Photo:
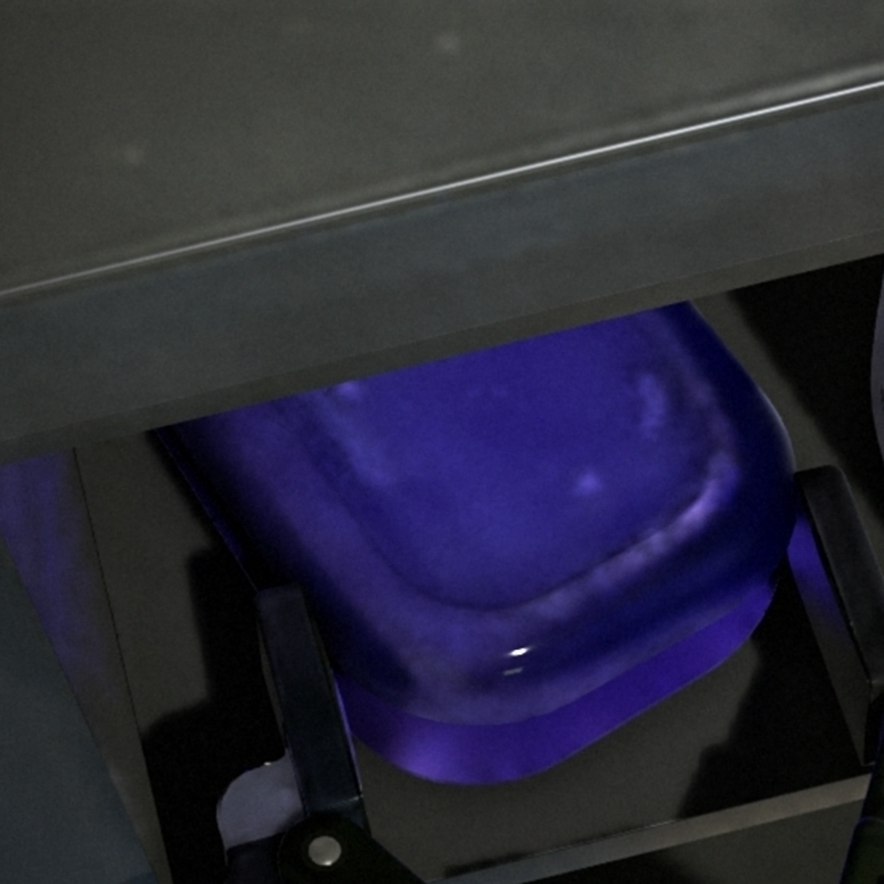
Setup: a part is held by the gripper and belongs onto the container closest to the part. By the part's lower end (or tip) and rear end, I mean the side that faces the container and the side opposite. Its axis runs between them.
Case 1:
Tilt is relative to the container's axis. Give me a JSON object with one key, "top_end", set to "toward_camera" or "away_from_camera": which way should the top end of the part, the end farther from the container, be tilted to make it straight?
{"top_end": "toward_camera"}
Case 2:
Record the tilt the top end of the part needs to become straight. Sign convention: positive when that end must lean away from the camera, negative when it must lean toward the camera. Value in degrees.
-13.8°
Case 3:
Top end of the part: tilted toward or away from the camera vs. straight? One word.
away
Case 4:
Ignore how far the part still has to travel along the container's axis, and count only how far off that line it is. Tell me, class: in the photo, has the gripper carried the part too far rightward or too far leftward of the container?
It has carried it too far rightward.
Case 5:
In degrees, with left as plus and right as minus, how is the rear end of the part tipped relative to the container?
-1.9°
